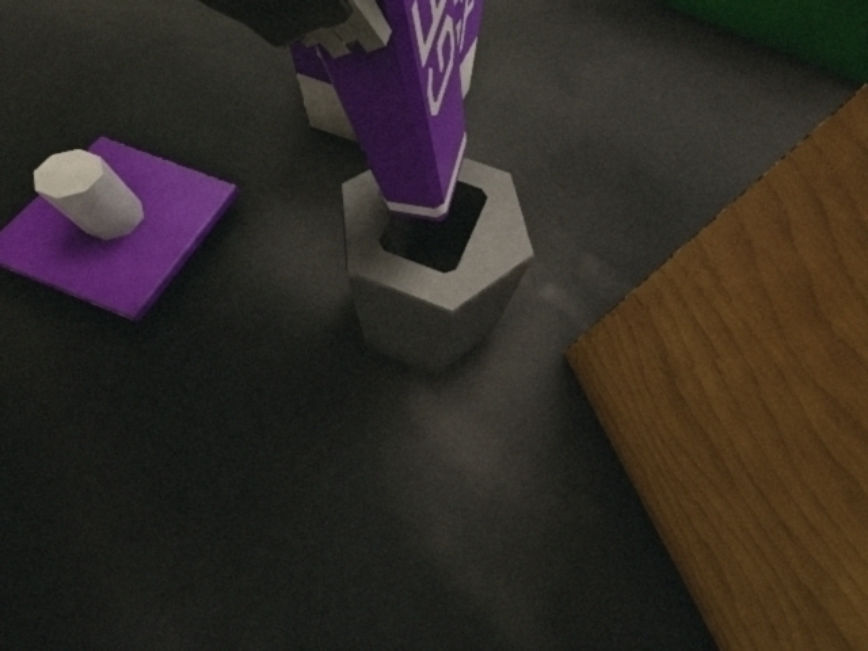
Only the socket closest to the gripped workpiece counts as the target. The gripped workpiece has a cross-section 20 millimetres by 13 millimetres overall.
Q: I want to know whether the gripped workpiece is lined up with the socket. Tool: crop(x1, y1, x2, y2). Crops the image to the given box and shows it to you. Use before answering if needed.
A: crop(220, 20, 610, 410)
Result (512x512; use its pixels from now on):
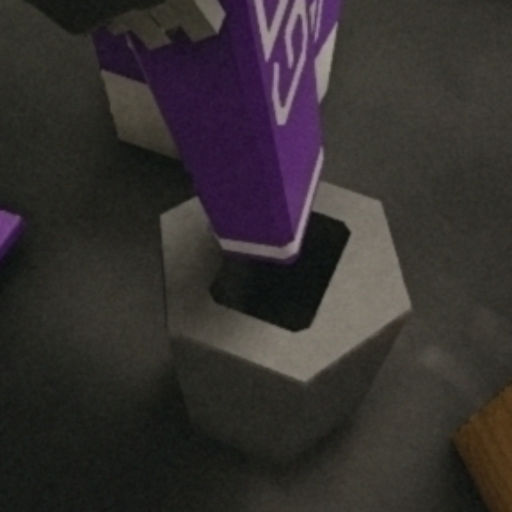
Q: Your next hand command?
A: Tilt the gripped workpiece's tail end 12° to the right and 8° further from the camera, pivoting on its bottom. Turn it 7° clockwise, as seen from its tail end. Move the gripped workpiece 2 mm to the right and 6 mm nearer to the camera. Then push it straight in.
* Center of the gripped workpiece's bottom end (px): (273, 211)
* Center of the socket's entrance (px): (282, 260)
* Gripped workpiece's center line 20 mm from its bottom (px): (249, 110)
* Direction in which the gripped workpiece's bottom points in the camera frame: [0.14, 0.28, 0.95]
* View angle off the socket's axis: 39°
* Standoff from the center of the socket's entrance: 5 mm
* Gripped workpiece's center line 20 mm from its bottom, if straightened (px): (282, 96)
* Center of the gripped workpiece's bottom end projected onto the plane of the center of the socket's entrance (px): (272, 231)
